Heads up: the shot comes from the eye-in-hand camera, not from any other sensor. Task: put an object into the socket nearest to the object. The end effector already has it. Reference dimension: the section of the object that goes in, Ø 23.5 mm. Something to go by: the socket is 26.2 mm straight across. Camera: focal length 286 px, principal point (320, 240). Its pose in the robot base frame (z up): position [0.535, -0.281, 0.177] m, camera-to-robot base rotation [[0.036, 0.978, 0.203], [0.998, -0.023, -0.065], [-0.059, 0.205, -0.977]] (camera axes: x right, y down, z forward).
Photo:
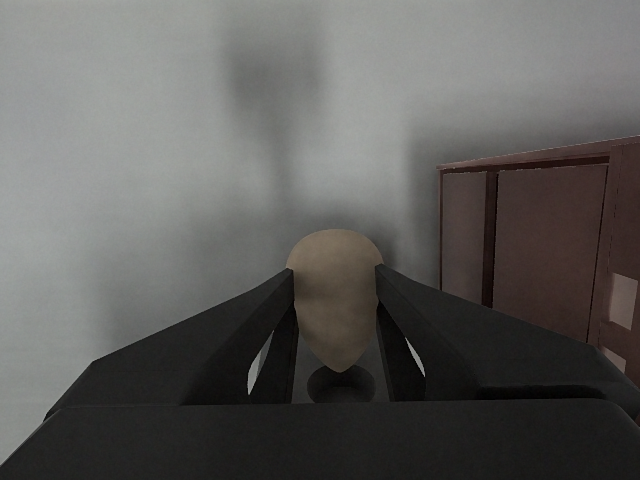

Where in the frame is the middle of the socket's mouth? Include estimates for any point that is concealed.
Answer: (341, 384)
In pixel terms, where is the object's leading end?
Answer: (339, 372)
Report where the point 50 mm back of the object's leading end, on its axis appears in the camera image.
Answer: (333, 246)
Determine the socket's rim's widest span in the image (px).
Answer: 69 px
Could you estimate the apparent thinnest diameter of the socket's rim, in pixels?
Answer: 48 px
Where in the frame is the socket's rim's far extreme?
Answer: (340, 362)
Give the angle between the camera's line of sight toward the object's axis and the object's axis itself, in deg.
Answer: 64°
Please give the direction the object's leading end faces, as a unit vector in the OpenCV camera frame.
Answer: [0.05, 1.00, 0.02]
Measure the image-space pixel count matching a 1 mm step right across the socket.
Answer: 2.6
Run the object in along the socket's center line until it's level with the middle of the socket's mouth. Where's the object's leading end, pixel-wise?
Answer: (339, 374)
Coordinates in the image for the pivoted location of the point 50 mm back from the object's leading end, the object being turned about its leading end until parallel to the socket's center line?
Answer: (334, 250)
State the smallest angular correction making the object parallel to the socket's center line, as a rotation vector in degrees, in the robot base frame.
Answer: [0, 11, -1]
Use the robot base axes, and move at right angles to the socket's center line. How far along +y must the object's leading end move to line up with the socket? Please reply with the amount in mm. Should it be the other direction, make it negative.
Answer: 0.4
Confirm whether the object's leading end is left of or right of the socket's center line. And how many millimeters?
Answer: Left, 0.3 mm
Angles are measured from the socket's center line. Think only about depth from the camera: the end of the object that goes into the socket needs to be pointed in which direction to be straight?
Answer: Away from the camera
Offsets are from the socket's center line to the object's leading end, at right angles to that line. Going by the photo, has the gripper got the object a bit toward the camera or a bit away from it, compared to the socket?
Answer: A bit away from the camera, 5.5 mm.
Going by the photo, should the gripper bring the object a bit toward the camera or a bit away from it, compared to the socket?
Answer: A bit toward the camera, 5.5 mm.
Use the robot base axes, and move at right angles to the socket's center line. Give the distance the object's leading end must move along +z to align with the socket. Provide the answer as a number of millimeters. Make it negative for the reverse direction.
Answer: 5.5
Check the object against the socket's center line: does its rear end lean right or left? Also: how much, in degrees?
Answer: 0°
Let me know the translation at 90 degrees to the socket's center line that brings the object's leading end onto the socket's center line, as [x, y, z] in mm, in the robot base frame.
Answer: [0.0, 0.4, 5.5]
